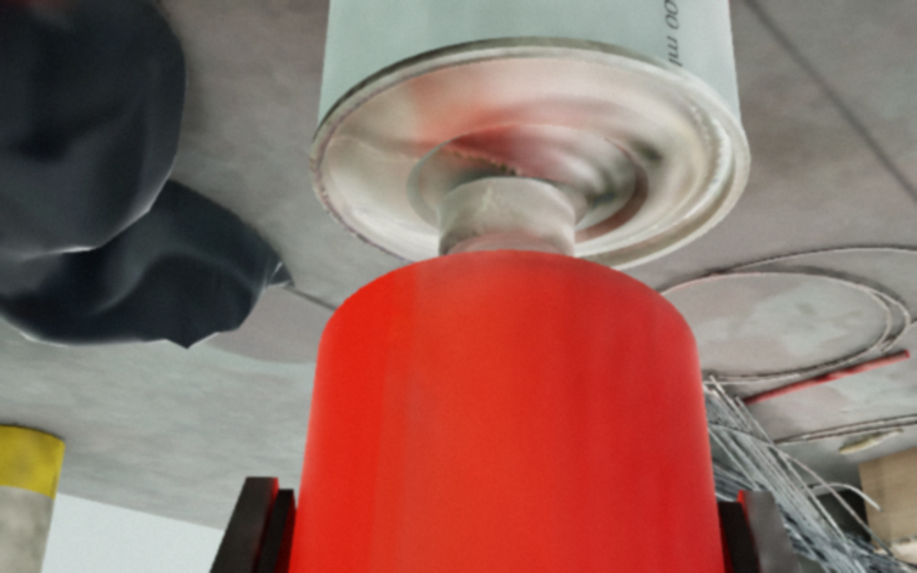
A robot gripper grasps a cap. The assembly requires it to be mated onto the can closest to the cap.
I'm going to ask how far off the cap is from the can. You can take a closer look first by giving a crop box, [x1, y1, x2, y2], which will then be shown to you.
[350, 43, 880, 573]
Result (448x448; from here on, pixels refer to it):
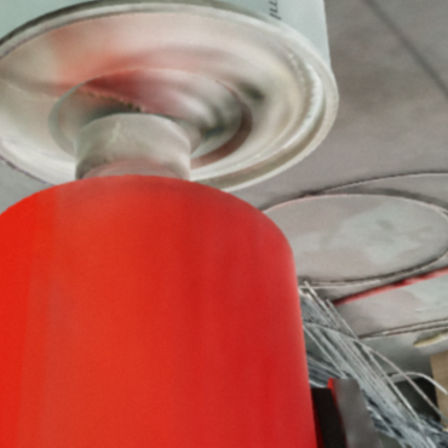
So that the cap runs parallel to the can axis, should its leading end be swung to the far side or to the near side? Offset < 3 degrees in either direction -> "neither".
near side
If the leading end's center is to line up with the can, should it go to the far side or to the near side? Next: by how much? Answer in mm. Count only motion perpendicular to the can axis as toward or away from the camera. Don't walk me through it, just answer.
far side, 4 mm
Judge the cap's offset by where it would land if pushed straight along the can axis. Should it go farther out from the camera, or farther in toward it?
Farther out from the camera, 4 mm.
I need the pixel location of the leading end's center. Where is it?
(132, 279)
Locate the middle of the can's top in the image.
(132, 186)
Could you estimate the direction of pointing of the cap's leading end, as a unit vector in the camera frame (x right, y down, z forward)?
[0.04, -0.78, 0.63]
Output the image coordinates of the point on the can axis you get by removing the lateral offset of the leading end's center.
(131, 287)
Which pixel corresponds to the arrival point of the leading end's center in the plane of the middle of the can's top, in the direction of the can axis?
(133, 177)
